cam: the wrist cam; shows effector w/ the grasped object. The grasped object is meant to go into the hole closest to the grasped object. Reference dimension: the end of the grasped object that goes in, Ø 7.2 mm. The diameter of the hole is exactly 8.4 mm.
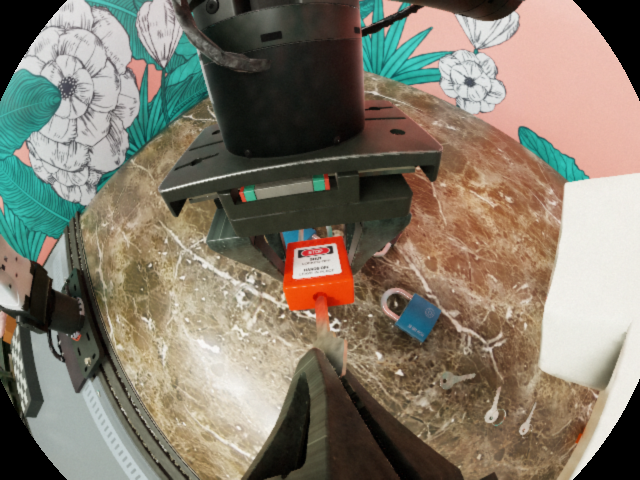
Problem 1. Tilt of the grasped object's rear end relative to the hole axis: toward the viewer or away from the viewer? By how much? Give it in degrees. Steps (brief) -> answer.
Leading end at (320, 297)
30 mm back along its center line: (324, 338)
If it were straight, that would be at (323, 342)
The difference has a component of 3.5 px toward the viewer
At about 1.15 px/mm, that's 3.5 / 1.15 = 3.0 mm
Its rear end leans asin(3.0 / 30) = 6° that way, so its leading end points away from the viewer
So: toward, 6°
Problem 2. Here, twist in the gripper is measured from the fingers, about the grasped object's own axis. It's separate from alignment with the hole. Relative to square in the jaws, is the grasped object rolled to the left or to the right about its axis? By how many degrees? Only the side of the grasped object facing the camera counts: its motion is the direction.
right, 8°
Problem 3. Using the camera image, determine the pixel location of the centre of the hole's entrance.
(320, 296)
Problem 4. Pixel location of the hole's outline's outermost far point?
(320, 301)
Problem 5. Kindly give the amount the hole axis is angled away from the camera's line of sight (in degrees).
46°
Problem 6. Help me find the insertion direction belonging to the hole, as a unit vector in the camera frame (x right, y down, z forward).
[-0.06, -0.54, 0.84]
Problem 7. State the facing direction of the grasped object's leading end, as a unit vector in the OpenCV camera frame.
[-0.06, -0.45, 0.89]
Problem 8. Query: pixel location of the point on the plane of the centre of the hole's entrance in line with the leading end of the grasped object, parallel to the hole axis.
(320, 296)
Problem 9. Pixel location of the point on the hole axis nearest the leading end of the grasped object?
(320, 297)
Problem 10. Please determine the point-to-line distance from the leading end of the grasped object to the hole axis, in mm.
0.2 mm
